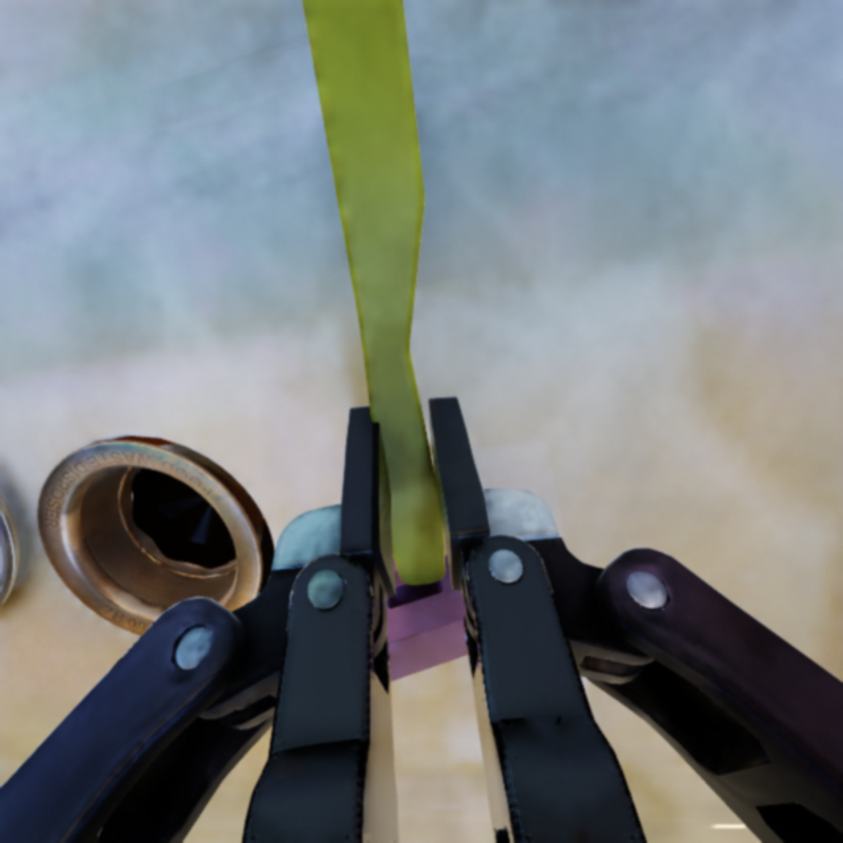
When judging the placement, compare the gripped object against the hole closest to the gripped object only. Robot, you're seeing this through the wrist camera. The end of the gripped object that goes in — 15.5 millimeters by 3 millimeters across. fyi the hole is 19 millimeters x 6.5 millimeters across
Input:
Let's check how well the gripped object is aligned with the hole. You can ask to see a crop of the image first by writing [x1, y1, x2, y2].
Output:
[340, 430, 530, 620]
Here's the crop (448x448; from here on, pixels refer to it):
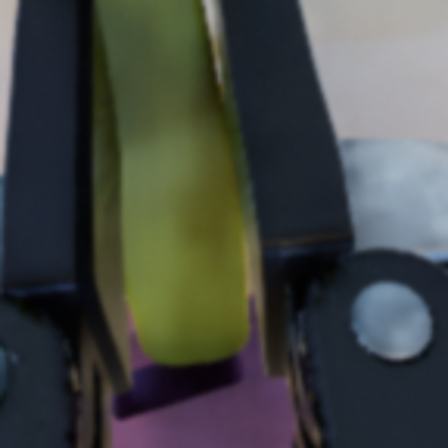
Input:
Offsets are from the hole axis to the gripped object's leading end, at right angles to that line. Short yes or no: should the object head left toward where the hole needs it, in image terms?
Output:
Yes
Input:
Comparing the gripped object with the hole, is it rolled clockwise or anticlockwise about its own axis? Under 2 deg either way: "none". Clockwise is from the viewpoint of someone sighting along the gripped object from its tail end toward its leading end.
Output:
clockwise
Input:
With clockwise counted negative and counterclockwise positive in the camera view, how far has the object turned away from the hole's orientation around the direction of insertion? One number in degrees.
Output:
-11°
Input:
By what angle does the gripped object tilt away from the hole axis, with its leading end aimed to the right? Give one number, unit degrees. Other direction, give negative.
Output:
-1
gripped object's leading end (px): (197, 356)
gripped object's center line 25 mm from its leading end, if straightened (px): (179, 243)
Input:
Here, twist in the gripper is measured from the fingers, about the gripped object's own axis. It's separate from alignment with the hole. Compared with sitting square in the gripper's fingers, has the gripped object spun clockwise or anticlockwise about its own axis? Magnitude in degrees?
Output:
0 deg
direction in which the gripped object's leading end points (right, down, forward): [0.09, 0.82, 0.56]
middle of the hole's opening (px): (174, 379)
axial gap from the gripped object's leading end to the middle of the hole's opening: 5.7 mm
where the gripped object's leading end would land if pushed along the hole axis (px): (201, 378)
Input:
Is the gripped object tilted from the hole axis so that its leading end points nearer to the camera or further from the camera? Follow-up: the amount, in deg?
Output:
3 deg nearer
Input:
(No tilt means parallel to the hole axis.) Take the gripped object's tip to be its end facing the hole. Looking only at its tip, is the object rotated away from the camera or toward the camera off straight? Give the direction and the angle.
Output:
Toward the camera, 3°
